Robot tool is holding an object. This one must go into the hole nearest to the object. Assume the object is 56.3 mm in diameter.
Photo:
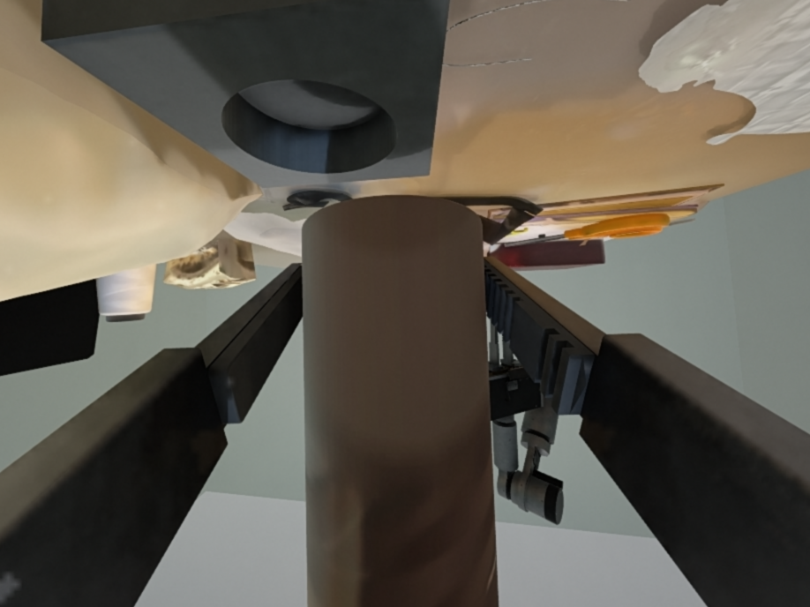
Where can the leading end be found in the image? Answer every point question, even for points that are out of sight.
(391, 231)

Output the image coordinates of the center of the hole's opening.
(315, 139)

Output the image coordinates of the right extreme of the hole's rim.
(396, 141)

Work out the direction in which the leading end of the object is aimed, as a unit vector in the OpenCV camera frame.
[-0.03, -0.98, 0.18]

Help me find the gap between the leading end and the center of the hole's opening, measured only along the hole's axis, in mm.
34.5 mm

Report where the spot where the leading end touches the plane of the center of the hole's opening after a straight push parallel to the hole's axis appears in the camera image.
(387, 129)

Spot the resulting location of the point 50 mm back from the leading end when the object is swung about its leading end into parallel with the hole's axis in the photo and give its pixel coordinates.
(396, 387)

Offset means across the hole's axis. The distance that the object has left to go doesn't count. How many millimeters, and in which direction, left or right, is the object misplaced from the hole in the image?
24.6 mm, right

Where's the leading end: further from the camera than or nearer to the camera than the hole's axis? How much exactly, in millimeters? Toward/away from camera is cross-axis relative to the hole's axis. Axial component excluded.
nearer, 7.9 mm

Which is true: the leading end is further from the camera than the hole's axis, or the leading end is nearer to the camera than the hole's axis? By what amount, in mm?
nearer, 7.9 mm

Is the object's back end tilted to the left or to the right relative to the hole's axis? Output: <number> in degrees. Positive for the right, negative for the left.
-1

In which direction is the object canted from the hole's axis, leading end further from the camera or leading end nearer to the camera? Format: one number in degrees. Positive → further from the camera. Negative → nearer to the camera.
+7
